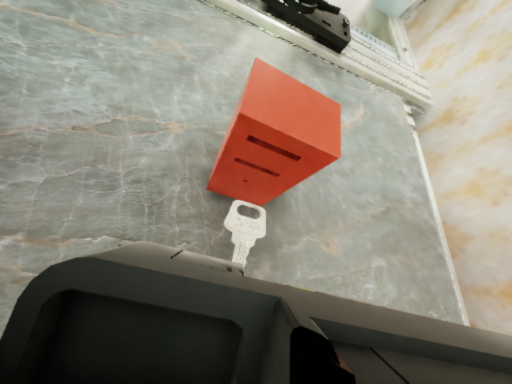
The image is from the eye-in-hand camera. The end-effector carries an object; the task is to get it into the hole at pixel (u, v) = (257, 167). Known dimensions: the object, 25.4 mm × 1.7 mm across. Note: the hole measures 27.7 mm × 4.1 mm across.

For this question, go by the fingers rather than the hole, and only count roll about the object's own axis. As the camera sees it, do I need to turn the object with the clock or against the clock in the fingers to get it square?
against
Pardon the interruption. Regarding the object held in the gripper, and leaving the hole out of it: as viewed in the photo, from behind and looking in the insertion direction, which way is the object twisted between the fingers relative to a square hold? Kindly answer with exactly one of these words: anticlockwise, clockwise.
clockwise
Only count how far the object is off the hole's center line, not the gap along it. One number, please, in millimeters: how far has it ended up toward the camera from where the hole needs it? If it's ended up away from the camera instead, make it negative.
-13 mm
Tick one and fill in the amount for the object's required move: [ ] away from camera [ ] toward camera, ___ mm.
Toward camera, 13 mm
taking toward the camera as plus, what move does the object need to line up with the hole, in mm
+13 mm
